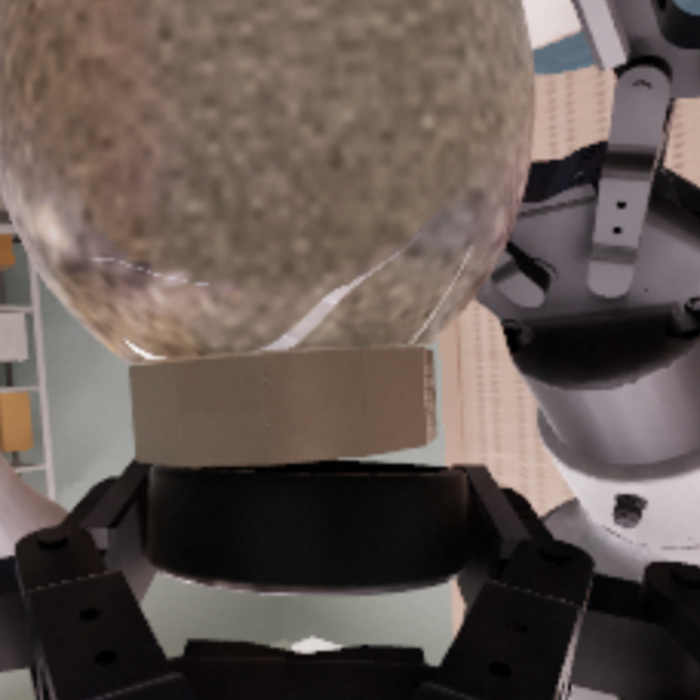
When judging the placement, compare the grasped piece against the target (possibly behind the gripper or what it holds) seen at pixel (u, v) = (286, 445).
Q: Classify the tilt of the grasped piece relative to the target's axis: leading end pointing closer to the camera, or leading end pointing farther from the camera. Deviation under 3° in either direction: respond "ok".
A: farther

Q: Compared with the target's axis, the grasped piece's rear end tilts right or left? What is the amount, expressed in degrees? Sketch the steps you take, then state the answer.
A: Leading end at [308, 464]
20 mm back along its center line: [305, 559]
If it were straight, that would be at [313, 557]
The difference has a component of 7.7 px left
At about 4.71 px/mm, that's 7.7 / 4.71 = 1.6 mm
Its rear end leans asin(1.6 / 20) = 5° that way, so its leading end points right
=> left, 5°

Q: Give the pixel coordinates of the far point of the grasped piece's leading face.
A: [305, 459]

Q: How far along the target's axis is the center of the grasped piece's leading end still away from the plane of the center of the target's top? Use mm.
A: 5.3 mm

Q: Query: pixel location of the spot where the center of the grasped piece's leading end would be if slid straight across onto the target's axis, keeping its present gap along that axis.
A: [287, 472]

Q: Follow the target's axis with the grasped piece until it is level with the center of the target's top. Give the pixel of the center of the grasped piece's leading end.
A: [306, 439]
